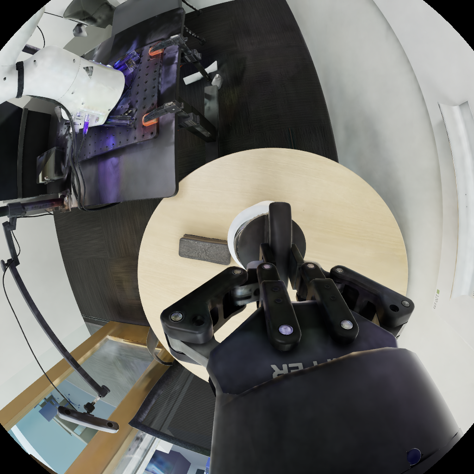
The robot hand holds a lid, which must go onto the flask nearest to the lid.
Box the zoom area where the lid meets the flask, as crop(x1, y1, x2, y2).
crop(190, 190, 340, 340)
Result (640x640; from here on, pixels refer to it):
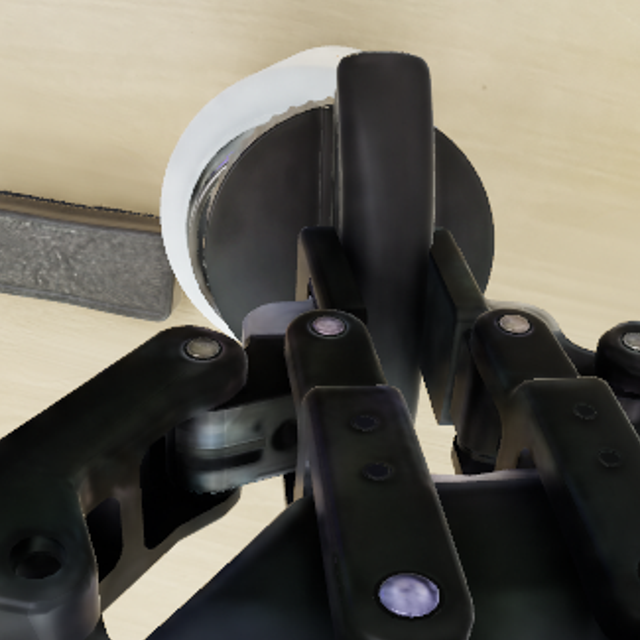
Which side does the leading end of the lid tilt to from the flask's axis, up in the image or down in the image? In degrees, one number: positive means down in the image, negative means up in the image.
1
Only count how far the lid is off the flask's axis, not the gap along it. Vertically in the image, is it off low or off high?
High
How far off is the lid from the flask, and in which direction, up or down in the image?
6.4 mm up
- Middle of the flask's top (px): (297, 248)
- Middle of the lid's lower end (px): (342, 232)
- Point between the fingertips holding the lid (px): (372, 271)
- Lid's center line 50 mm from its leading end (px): (373, 289)
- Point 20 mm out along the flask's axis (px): (290, 269)
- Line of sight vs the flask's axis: 16 deg
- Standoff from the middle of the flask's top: 6.0 mm
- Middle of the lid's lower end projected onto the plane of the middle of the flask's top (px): (343, 226)
